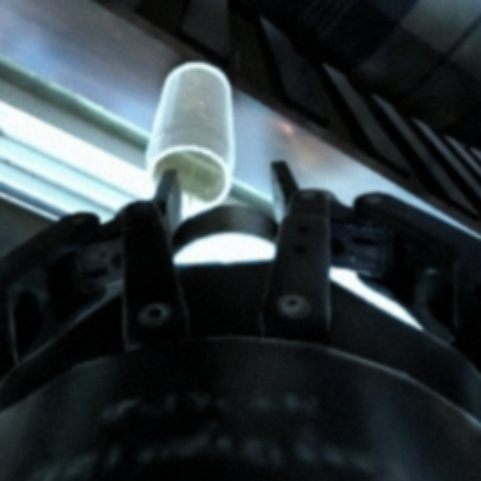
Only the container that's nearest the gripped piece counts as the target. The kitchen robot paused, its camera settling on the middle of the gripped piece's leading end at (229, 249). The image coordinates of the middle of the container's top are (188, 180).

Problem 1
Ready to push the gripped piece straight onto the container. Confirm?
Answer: No. Tilt the gripped piece's rear end 2.8° away from the viewer, pivoting on its leading end. Shift the gripped piece 17.3 mm to the left and 2.7 mm toward the viewer. Then slide it straight on.
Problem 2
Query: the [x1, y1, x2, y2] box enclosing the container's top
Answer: [145, 146, 230, 211]
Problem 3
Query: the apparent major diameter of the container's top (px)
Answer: 86 px
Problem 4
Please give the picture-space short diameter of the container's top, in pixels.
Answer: 65 px
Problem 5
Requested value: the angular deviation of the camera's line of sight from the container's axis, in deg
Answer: 40.9°
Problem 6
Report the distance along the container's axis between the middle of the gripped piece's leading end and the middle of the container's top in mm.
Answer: 34.9 mm
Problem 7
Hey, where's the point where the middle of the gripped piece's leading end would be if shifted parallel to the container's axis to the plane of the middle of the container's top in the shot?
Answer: (227, 186)
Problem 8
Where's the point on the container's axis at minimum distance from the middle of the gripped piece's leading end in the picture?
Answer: (182, 243)
